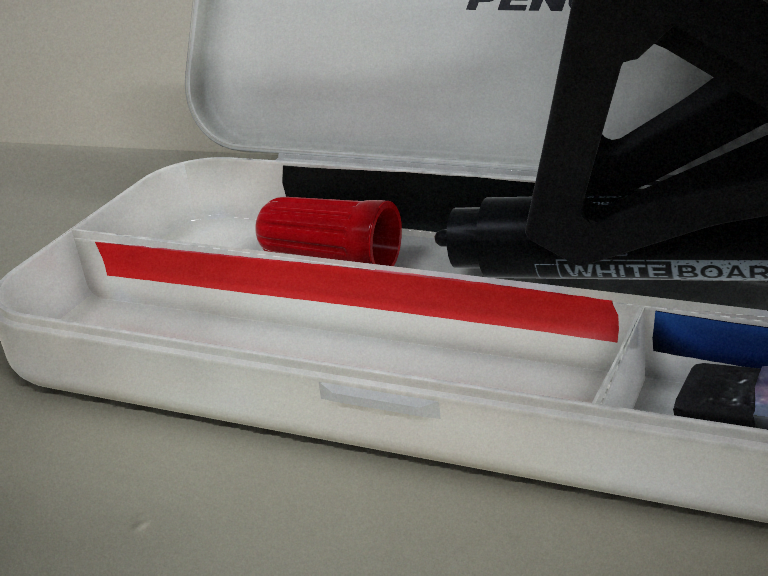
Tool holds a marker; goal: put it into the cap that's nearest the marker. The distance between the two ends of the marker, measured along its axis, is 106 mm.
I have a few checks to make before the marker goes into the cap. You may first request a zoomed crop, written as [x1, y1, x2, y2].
[300, 130, 510, 340]
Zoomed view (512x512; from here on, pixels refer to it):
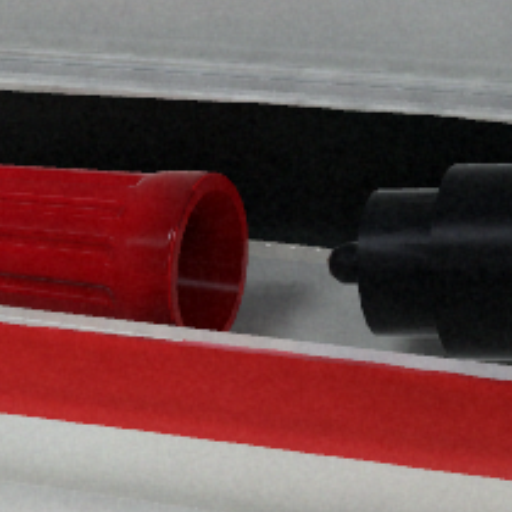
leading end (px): [328, 263]
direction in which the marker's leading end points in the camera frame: [-0.93, -0.01, 0.36]
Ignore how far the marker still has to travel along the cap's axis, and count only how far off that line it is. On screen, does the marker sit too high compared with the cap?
Yes
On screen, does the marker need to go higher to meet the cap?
No
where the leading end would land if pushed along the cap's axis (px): [204, 250]
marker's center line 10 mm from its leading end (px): [431, 263]
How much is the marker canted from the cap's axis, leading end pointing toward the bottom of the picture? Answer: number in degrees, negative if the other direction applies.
6
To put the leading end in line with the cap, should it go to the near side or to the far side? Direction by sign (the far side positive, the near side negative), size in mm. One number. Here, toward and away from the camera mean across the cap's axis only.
1.9
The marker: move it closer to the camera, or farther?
Farther
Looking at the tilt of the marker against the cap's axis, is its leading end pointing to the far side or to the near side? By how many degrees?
3° to the near side
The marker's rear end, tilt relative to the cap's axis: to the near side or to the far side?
far side
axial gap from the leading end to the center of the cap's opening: 13.0 mm
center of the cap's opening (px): [210, 266]
